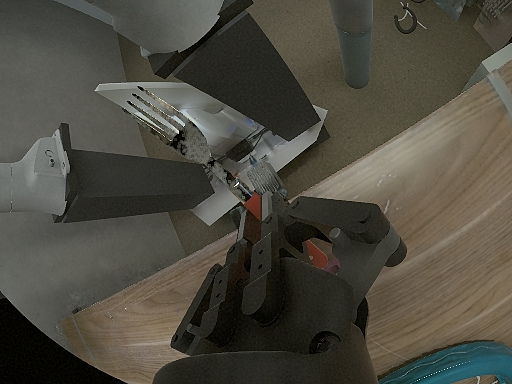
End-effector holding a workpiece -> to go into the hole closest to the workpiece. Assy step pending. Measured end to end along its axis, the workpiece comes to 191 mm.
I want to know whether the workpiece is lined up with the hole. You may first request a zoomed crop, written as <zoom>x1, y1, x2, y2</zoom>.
<zoom>260, 230, 360, 330</zoom>
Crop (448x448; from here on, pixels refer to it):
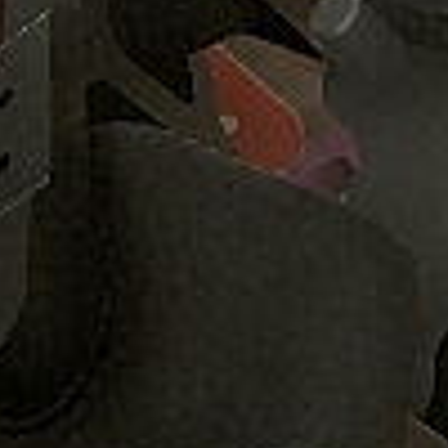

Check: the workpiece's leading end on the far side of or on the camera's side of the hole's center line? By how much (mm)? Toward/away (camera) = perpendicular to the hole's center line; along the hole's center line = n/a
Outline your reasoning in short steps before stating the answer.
Leading end at (281, 163), hole at (313, 193)
Gap along the axis ≈ 11.7 mm
Pushed straight in, it lands at (316, 196)
Its miss has a component of 4.6 px towards the camera
Scale that way ≈ 3.05 px/mm
Offset = 4.6 / 3.05 = 1.5 mm
=> 1.5 mm to the camera's side

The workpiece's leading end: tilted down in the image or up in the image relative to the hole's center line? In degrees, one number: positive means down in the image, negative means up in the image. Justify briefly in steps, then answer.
Leading end at (281, 163)
10 mm back along its center line: (250, 135)
If it were straight, that would be at (250, 133)
The difference has a component of 0.9 px down in the image
At about 5.47 px/mm, that's 0.9 / 5.47 = 0.2 mm
Its back end leans asin(0.2 / 10) = 1° that way, so its leading end points up in the image
=> -1

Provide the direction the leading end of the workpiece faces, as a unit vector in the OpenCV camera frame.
[0.71, 0.67, 0.24]
